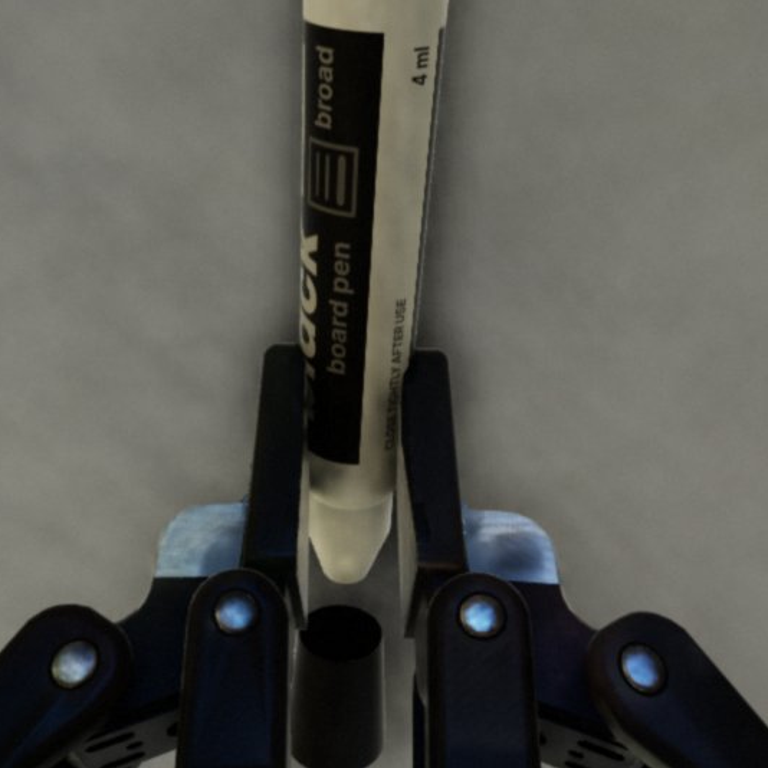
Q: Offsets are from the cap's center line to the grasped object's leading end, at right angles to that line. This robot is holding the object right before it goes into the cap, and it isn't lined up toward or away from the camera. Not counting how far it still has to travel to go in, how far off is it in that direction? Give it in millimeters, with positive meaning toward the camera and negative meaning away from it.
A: -4.2 mm
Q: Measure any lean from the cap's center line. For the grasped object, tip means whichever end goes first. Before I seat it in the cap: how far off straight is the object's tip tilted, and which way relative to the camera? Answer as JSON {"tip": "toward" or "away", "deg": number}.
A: {"tip": "away", "deg": 7}
